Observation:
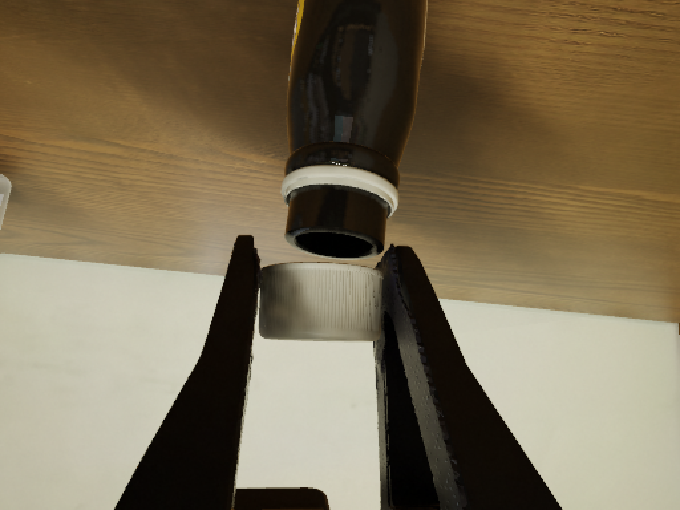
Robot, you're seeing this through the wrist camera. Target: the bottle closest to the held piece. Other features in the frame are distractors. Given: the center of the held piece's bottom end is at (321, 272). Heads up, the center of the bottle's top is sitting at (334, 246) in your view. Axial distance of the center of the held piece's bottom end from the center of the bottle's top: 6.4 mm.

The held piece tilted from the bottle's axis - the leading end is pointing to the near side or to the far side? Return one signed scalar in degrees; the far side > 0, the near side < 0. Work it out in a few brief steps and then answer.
Leading end at (321, 272)
10 mm back along its center line: (320, 314)
If it were straight, that would be at (316, 313)
The difference has a component of 0.6 px to the far side
At about 0.7 px/mm, that's 0.6 / 0.7 = 0.9 mm
Its tail end leans asin(0.9 / 10) = 5° that way, so its leading end points to the near side
=> -5
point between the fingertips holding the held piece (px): (324, 240)
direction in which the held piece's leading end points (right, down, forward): [0.02, -0.98, 0.19]
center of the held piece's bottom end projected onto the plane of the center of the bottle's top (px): (324, 247)
